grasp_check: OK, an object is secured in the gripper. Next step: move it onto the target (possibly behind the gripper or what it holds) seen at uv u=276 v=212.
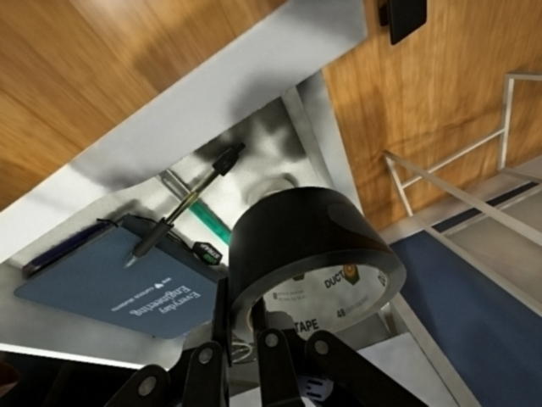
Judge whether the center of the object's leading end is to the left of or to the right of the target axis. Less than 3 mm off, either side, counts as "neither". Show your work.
Leading end at (295, 240), target at (276, 212)
Gap along the axis ≈ 39.1 mm
Pushed straight on, it lands at (283, 207)
Its miss has a component of 7.5 px right
Scale that way ≈ 1.1 px/mm
Offset = 7.5 / 1.1 = 6.8 mm
Answer: Right

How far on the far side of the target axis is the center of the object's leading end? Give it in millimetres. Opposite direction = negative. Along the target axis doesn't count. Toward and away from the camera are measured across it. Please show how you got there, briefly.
Leading end at (295, 240), target at (276, 212)
Gap along the axis ≈ 39.1 mm
Pushed straight on, it lands at (283, 207)
Its miss has a component of 2.8 px to the near side
Scale that way ≈ 0.81 px/mm
Offset = 2.8 / 0.81 = 3.5 mm
Answer: -3.5

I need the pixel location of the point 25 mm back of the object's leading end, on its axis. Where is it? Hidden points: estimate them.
(305, 269)

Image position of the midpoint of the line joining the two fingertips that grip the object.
(239, 287)

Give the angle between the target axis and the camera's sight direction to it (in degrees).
43 degrees

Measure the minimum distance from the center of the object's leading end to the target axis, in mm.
7.6 mm
